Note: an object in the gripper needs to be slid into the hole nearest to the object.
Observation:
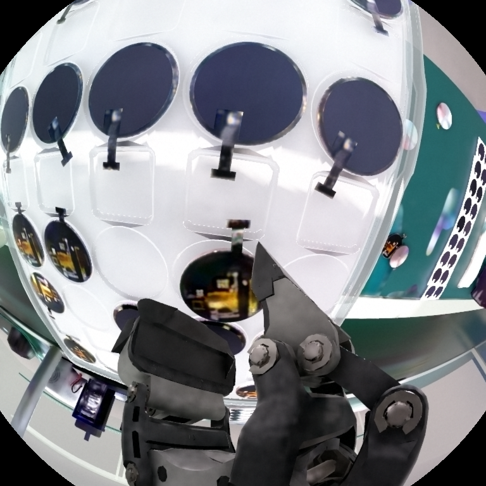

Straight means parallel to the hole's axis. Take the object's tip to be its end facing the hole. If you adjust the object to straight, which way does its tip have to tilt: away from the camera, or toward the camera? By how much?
Toward the camera, 2 degrees
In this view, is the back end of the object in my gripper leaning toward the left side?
No
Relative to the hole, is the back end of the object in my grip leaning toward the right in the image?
Yes
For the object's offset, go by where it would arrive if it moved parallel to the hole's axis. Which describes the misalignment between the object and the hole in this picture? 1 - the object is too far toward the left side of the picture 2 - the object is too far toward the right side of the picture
2
